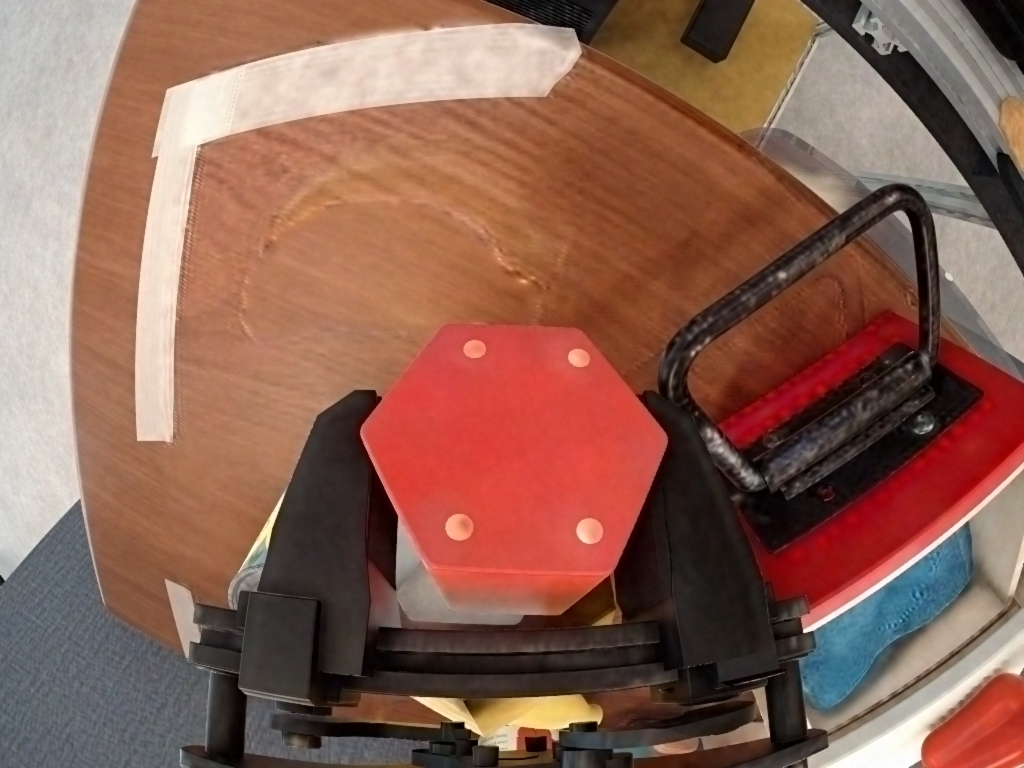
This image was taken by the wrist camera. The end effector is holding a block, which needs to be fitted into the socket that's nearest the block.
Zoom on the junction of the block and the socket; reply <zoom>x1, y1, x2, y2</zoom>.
<zoom>220, 260, 670, 710</zoom>
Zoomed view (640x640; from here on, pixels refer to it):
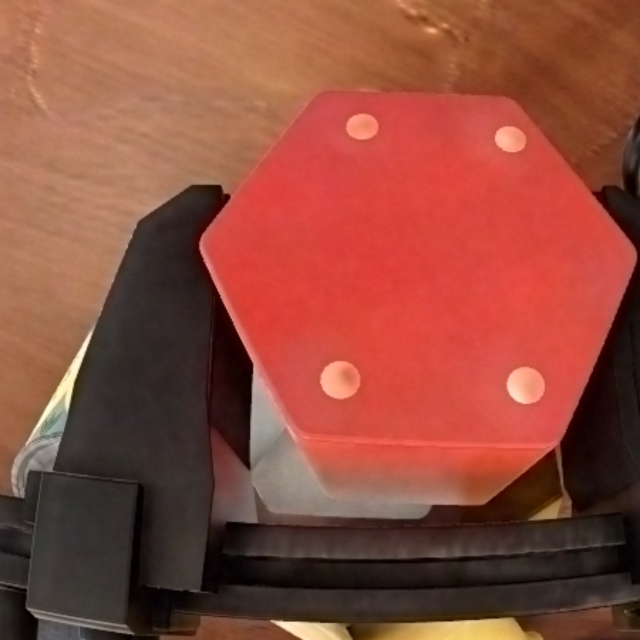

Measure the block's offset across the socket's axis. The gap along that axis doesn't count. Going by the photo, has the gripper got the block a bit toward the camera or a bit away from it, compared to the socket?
A bit toward the camera, 2 mm.

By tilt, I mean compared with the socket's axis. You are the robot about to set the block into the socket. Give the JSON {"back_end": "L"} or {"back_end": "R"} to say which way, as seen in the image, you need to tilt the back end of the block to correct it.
{"back_end": "L"}

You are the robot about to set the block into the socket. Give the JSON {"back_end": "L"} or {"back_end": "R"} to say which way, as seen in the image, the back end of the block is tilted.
{"back_end": "R"}

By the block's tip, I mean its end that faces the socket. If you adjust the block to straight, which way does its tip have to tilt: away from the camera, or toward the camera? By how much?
Toward the camera, 18 degrees

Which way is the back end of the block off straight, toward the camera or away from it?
Toward the camera, by 18°.

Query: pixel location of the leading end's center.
(404, 376)

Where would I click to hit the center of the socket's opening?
(349, 406)

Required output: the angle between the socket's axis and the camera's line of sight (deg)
33

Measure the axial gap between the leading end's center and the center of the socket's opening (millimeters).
8

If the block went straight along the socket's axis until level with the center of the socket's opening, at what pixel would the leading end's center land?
(408, 408)

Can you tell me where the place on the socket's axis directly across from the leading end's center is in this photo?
(342, 375)

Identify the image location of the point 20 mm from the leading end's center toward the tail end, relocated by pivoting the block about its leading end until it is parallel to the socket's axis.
(395, 283)
